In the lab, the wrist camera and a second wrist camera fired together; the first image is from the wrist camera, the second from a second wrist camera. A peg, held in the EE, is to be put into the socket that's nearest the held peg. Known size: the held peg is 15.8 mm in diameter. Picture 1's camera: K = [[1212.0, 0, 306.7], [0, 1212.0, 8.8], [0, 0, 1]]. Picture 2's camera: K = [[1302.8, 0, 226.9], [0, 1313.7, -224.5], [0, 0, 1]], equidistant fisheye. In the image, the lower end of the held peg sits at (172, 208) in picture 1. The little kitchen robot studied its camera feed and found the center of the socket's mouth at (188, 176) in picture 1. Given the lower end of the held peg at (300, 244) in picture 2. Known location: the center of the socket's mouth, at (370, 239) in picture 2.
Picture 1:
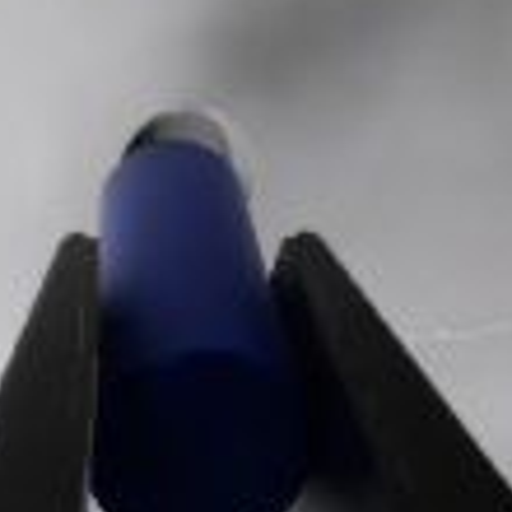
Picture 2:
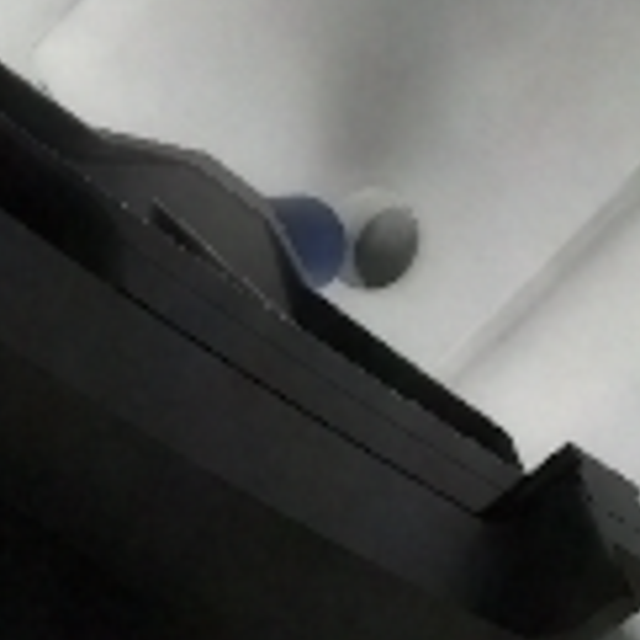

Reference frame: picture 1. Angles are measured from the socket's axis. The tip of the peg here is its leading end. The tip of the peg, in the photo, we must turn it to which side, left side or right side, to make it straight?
left
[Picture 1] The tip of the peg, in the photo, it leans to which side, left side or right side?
right
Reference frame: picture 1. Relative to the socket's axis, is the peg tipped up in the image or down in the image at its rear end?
down
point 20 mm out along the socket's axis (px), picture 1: (221, 199)
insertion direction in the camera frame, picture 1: [-0.28, 0.01, 0.96]
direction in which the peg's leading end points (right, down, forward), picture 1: [-0.15, -0.19, 0.97]
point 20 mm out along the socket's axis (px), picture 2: (322, 218)
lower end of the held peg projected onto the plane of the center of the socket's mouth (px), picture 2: (348, 263)
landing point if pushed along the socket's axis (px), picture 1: (145, 184)
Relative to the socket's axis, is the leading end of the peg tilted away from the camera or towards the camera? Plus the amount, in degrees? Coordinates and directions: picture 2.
Unclear from this view: somewhere between 3° towards and 29° away. I'd look again from closer, or from another side.
